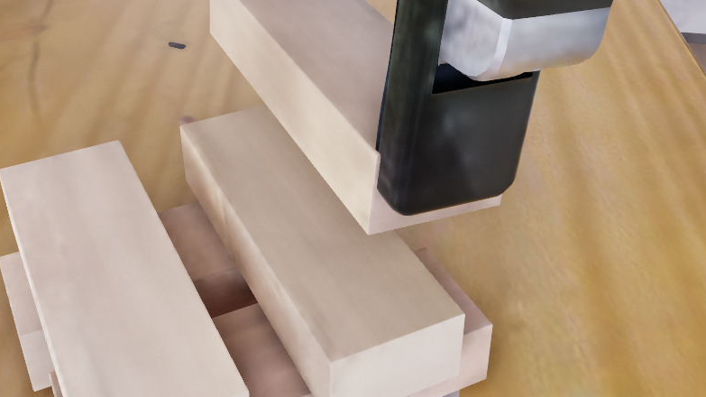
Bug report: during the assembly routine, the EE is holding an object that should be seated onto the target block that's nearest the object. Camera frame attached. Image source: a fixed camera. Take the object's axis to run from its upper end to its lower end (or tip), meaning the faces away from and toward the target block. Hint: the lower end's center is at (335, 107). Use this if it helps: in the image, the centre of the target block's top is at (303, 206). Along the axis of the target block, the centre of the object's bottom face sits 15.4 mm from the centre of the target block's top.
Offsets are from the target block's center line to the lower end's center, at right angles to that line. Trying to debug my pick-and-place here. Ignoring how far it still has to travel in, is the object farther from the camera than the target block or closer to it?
Farther
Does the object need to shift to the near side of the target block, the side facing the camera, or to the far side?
near
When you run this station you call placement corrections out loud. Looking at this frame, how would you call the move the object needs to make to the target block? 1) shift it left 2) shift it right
1
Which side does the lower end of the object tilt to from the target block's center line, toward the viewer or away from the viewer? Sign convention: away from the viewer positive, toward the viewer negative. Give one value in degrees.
-2.1
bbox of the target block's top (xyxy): [177, 98, 468, 366]
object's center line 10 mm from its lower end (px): (339, 60)
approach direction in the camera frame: [0.00, 0.83, 0.55]
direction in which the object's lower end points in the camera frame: [-0.08, 0.85, 0.52]
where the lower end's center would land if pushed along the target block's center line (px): (336, 174)
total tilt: 5.3 deg
